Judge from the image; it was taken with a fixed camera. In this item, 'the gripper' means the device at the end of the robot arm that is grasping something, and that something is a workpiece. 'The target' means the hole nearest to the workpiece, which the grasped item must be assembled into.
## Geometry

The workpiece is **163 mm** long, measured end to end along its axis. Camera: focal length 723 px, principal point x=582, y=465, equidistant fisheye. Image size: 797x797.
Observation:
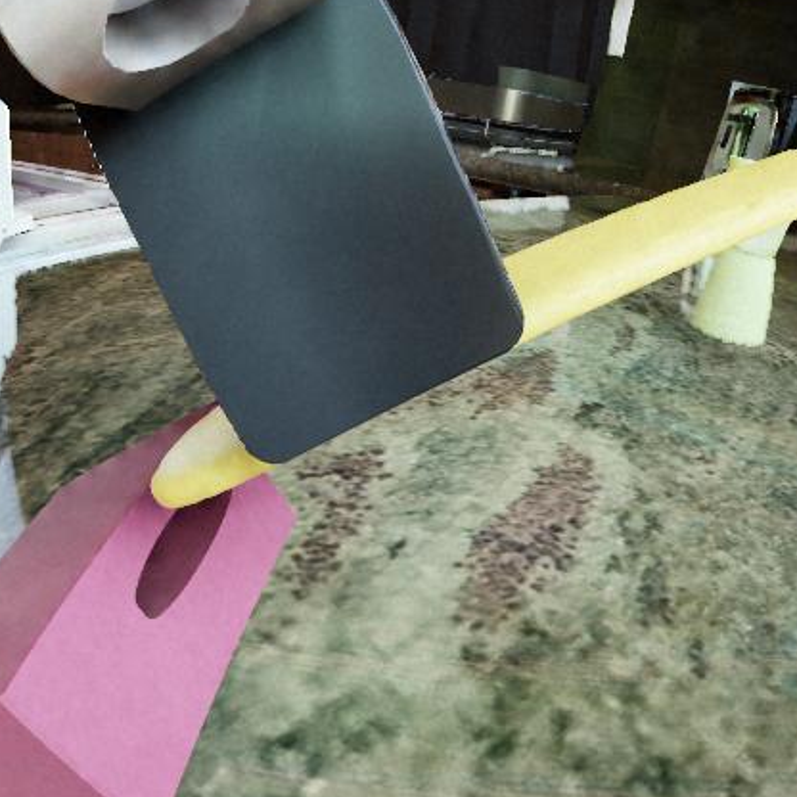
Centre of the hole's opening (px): x=187, y=537
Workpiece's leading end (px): x=163, y=474
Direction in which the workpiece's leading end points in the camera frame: [-0.91, 0.40, 0.08]
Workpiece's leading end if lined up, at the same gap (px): x=203, y=531
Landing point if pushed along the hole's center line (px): x=147, y=482
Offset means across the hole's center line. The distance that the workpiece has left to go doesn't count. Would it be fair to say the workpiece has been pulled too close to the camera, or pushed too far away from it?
pulled
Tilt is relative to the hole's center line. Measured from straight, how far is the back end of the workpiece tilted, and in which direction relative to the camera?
7°, away from the camera
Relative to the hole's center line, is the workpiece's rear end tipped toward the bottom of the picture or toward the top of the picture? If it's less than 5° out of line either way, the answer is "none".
none
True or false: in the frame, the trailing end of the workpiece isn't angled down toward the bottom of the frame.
True
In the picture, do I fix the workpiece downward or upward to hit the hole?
Fix it downward in the picture.
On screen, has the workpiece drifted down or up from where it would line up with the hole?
Up
